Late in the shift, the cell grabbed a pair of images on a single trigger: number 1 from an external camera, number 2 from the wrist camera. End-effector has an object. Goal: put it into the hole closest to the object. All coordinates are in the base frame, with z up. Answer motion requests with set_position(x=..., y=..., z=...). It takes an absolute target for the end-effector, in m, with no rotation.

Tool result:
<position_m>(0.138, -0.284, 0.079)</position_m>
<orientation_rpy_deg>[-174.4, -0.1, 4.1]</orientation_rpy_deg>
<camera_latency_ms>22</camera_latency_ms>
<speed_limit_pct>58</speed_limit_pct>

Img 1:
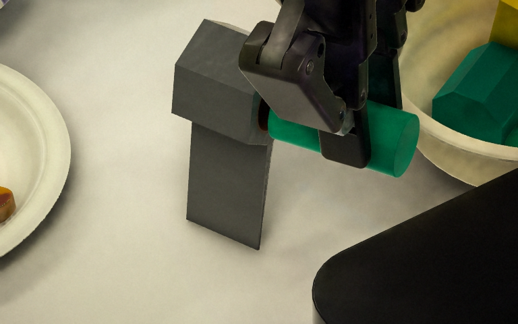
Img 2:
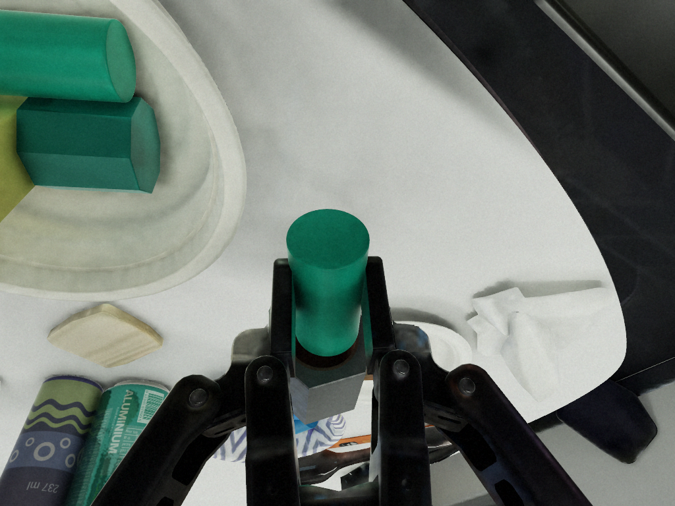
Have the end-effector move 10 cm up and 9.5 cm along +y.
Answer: set_position(x=0.138, y=-0.189, z=0.179)
